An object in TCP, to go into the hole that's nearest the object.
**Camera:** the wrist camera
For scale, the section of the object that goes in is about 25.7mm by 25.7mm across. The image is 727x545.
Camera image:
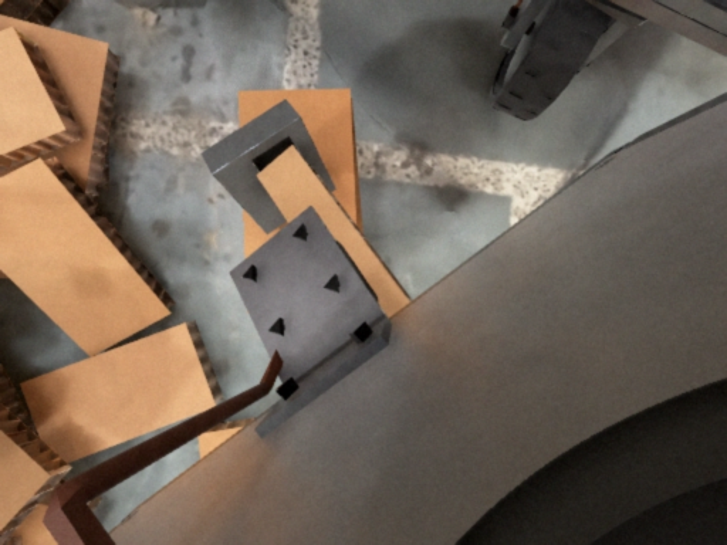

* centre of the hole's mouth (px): (281, 164)
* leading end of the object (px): (285, 170)
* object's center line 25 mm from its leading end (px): (307, 201)
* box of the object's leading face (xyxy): [256, 144, 312, 193]
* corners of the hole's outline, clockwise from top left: (250, 160), (291, 134), (309, 167), (273, 191)
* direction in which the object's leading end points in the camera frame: [-0.55, -0.77, 0.31]
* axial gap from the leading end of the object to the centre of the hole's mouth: 6 mm
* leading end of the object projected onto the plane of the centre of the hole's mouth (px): (281, 164)
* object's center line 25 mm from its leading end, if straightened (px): (303, 197)
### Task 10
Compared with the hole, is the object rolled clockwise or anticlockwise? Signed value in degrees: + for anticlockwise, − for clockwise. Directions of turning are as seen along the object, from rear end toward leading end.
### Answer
10
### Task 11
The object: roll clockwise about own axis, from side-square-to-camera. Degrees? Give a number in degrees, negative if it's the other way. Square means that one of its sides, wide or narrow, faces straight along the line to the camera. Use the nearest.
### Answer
-8
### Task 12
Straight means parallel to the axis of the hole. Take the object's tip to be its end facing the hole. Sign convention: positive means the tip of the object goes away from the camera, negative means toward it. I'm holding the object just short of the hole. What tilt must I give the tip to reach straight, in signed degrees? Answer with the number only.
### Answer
12
